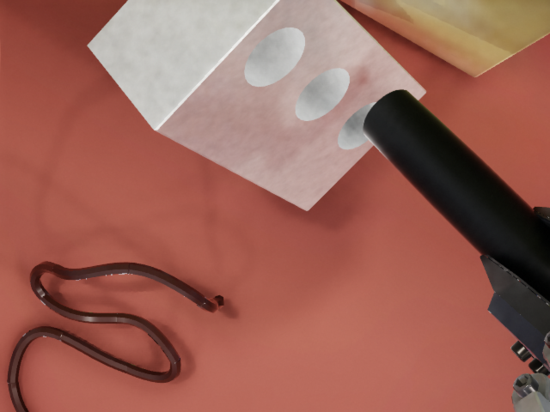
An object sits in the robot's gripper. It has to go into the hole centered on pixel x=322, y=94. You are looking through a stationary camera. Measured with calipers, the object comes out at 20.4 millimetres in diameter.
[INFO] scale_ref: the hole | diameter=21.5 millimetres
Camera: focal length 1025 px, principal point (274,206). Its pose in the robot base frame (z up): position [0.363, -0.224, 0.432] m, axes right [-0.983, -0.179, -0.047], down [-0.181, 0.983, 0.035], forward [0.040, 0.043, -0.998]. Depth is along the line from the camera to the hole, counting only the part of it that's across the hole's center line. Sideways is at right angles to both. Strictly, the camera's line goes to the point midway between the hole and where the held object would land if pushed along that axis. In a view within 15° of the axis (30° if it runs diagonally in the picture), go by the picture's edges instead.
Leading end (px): (385,112)
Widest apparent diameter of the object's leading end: 62 px
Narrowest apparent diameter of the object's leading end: 28 px
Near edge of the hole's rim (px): (309,82)
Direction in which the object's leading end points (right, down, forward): [-0.58, -0.66, 0.47]
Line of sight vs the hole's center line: 59°
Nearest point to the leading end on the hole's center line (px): (354,128)

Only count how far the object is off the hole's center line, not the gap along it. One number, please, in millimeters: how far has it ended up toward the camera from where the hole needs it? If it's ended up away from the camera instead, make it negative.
-6 mm

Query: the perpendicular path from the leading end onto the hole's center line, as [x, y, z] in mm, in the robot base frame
[8.8, 7.1, 4.7]

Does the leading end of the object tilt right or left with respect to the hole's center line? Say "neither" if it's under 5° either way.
neither

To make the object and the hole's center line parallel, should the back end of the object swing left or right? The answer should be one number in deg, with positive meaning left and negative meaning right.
1

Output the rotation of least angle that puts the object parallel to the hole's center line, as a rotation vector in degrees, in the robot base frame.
[0, 1, -1]

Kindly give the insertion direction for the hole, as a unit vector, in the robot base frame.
[0.69, -0.54, -0.47]
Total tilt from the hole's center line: 2°
